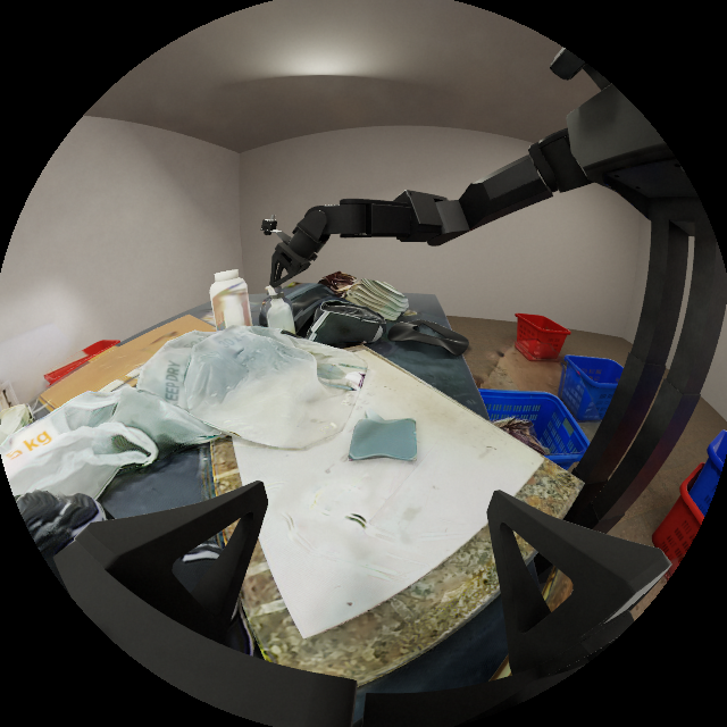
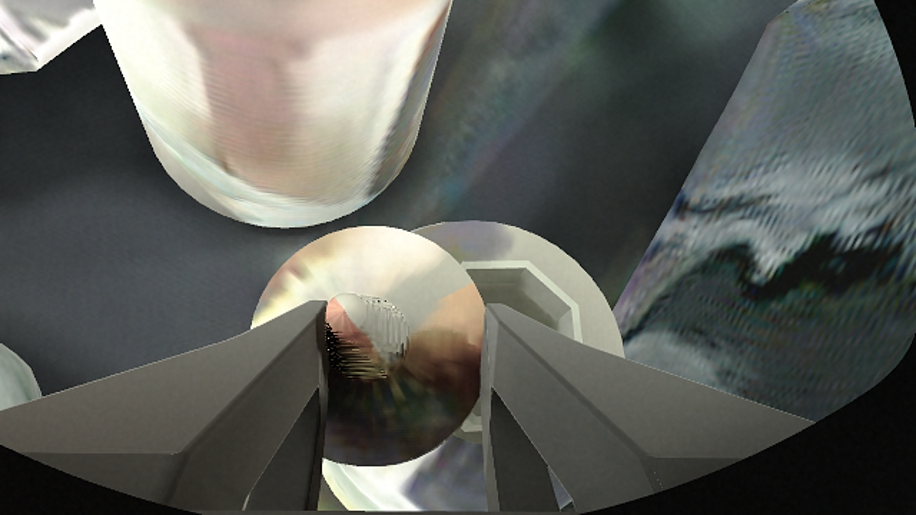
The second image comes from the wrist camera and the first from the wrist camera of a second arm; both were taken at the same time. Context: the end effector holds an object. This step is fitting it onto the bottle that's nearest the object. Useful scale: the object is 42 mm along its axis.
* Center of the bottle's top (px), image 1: (277, 292)
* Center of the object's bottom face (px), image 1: (273, 292)
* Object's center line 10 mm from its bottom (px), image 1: (273, 288)
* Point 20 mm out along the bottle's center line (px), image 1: (276, 284)
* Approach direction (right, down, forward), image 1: [0.01, 0.90, 0.43]
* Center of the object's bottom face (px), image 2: (377, 353)
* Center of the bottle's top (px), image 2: (502, 340)
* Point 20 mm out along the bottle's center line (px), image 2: (528, 313)
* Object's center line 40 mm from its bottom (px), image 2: (346, 312)
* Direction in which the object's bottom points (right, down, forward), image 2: [0.01, 0.23, 0.97]
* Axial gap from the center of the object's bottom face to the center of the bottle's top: 4.8 mm
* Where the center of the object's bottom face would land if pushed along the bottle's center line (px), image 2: (375, 358)
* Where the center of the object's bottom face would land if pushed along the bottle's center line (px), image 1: (274, 294)
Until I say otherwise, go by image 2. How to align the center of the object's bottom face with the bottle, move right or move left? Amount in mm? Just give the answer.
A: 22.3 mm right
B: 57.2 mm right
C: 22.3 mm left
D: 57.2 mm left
A
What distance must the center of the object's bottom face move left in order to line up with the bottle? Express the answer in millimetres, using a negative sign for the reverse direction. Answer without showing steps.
-22.3
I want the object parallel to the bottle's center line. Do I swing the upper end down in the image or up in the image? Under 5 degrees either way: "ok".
ok
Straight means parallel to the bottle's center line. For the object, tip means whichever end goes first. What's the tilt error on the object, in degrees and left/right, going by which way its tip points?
10° right
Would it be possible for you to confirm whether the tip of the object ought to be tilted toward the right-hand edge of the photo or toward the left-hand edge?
It ought to be tilted toward the left-hand edge.
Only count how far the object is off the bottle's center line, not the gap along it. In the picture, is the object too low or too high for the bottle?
It's too low in the picture.
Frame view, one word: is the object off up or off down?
down
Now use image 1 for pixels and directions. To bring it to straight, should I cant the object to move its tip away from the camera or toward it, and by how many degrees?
Tip toward the camera, 10°
